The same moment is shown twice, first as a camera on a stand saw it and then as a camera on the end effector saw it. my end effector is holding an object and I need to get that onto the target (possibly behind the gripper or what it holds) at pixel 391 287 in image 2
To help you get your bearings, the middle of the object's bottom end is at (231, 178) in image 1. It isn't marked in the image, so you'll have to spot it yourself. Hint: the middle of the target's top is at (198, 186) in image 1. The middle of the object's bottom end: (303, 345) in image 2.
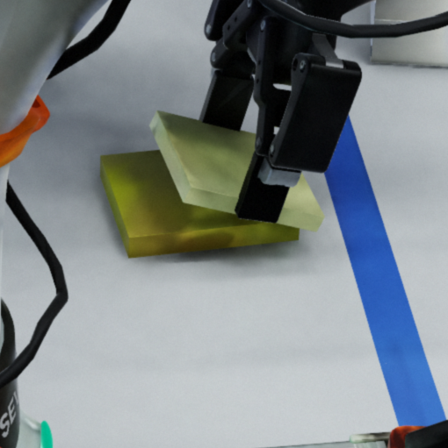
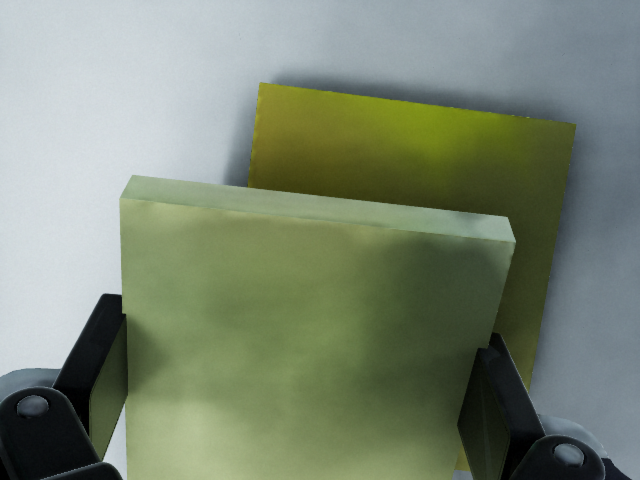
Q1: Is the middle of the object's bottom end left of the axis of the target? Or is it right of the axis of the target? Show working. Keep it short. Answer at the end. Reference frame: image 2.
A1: Leading end at (303, 345), target at (391, 287)
Gap along the axis ≈ 16.9 mm
Pushed straight on, it lands at (305, 325)
Its miss has a component of 85.3 px left
Scale that way ≈ 4.04 px/mm
Offset = 85.3 / 4.04 = 21.1 mm
Answer: Left

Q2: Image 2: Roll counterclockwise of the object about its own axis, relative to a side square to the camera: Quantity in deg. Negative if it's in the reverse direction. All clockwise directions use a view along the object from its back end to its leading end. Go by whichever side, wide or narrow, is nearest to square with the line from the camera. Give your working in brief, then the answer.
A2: Across its leading end, its midline runs from (132, 327) to (471, 362)
Square to the camera, that would run from (132, 336) to (473, 353)
So it's rolled about 4° clockwise
Answer: -4

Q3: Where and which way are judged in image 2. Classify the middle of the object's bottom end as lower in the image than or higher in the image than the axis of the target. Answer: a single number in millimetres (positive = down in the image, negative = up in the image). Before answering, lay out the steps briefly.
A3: Leading end at (303, 345), target at (391, 287)
Gap along the axis ≈ 16.9 mm
Pushed straight on, it lands at (305, 325)
Its miss has a component of 38.9 px down in the image
Scale that way ≈ 3.95 px/mm
Offset = 38.9 / 3.95 = 9.8 mm
Answer: 9.8

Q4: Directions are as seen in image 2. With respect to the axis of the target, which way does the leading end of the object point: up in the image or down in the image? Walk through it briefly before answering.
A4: Leading end at (303, 345)
10 mm back along its center line: (302, 373)
If it were straight, that would be at (302, 358)
The difference has a component of 16.5 px down in the image
At about 4.51 px/mm, that's 16.5 / 4.51 = 3.7 mm
Its back end leans asin(3.7 / 10) = 22° that way, so its leading end points up in the image
Answer: Up

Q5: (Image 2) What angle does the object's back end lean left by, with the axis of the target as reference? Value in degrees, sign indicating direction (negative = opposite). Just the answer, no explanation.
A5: 0

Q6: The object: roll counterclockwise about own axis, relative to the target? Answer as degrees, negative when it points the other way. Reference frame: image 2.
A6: 0
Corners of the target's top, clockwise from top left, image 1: (99, 154), (264, 138), (301, 219), (128, 237)
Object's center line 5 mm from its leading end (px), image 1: (235, 170)
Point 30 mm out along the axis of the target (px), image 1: (200, 138)
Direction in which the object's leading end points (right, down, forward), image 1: [-0.38, 0.82, 0.43]
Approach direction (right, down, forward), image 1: [-0.04, 0.81, 0.58]
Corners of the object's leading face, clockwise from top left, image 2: (131, 174), (512, 217), (439, 479), (133, 450)
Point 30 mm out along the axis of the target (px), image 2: (403, 317)
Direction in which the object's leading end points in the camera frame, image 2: [0.01, -0.50, 0.87]
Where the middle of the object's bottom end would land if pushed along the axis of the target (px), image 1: (230, 205)

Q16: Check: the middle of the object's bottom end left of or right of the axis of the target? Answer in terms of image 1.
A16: Right

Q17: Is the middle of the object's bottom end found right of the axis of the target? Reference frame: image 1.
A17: Yes
